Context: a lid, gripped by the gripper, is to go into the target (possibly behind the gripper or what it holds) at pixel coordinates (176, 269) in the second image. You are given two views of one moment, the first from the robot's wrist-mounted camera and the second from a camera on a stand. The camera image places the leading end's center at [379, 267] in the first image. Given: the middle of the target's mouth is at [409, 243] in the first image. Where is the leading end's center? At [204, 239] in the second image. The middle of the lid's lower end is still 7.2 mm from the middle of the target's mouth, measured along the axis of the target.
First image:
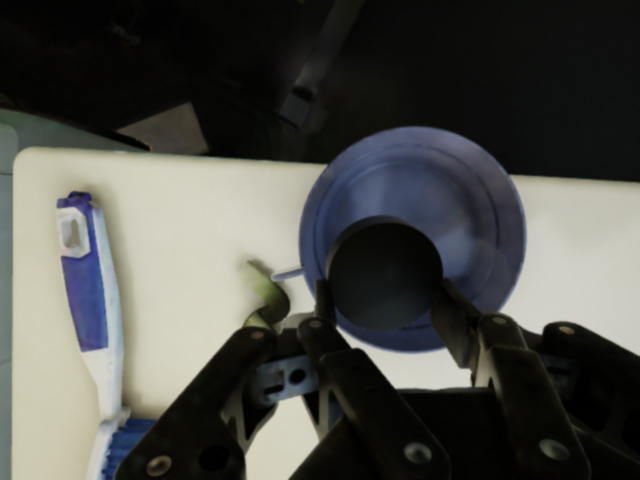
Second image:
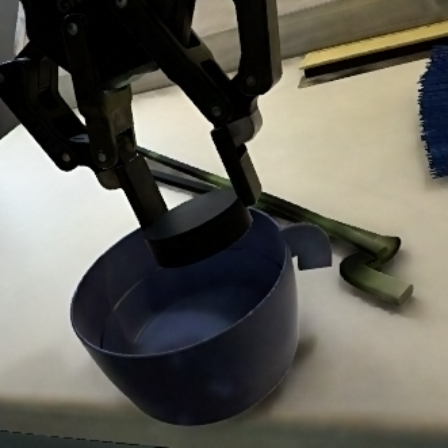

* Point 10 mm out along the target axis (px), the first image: [411, 245]
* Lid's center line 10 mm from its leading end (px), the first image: [383, 275]
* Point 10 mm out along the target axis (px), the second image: [169, 252]
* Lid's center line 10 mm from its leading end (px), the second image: [195, 221]
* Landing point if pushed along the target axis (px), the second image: [208, 251]
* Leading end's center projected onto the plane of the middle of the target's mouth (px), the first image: [378, 264]

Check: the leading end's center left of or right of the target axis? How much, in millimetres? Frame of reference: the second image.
Right, 17.2 mm

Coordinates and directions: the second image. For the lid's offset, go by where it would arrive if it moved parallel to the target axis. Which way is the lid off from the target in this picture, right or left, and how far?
Right, 17.2 mm

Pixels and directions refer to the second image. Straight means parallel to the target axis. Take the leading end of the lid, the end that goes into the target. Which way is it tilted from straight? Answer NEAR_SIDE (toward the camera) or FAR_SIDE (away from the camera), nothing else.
NEAR_SIDE

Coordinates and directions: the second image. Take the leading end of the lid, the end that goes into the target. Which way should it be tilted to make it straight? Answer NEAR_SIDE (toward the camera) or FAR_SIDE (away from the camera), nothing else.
FAR_SIDE

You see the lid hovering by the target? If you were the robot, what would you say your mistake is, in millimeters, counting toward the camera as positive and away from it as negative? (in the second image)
-3.1 mm

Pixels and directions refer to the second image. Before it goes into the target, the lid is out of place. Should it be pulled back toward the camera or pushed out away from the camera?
Pulled back

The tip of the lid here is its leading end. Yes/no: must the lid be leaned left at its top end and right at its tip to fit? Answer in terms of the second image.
no

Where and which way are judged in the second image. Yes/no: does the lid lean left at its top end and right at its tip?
yes
